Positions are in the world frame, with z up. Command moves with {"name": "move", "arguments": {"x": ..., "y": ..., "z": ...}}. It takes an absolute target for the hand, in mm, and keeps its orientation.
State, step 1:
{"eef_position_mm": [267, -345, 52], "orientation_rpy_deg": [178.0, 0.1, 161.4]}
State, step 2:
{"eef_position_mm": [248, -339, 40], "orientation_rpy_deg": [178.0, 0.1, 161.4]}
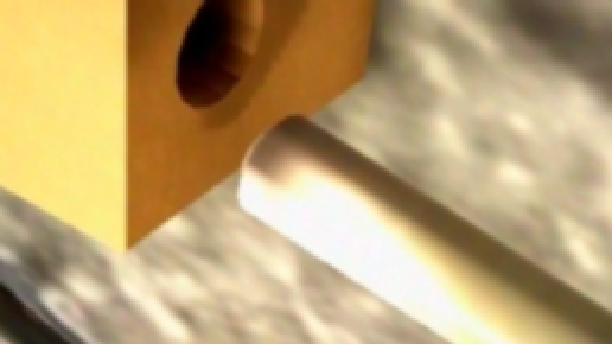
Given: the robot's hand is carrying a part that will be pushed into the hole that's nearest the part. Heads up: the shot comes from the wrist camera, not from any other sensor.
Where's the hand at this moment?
[248, -339, 40]
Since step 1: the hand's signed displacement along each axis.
[-19, 6, -12]
